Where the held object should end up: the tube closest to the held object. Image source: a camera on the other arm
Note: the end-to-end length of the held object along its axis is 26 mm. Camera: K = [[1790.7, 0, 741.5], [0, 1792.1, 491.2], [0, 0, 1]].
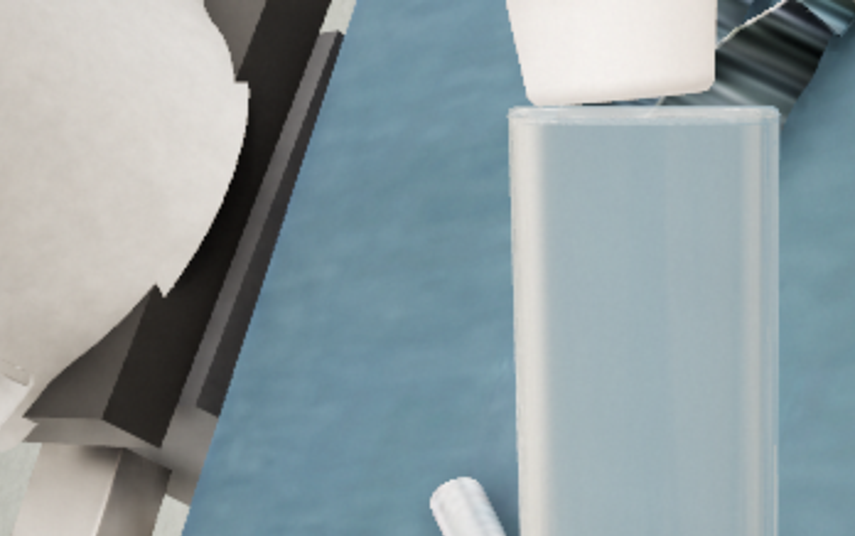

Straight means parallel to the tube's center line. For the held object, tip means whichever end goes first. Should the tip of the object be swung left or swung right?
It should be swung left.

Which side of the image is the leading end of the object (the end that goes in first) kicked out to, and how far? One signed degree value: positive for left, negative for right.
-5°

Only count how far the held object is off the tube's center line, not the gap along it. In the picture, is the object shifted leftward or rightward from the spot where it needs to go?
It's shifted leftward.

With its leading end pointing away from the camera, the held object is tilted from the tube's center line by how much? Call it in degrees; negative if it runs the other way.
-1

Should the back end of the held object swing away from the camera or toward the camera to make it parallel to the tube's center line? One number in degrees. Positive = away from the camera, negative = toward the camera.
-1
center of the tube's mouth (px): [644, 107]
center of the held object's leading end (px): [622, 98]
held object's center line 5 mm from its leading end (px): [616, 34]

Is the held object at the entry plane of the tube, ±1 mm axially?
yes
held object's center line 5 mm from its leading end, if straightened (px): [621, 34]
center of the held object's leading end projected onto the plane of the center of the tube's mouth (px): [622, 107]
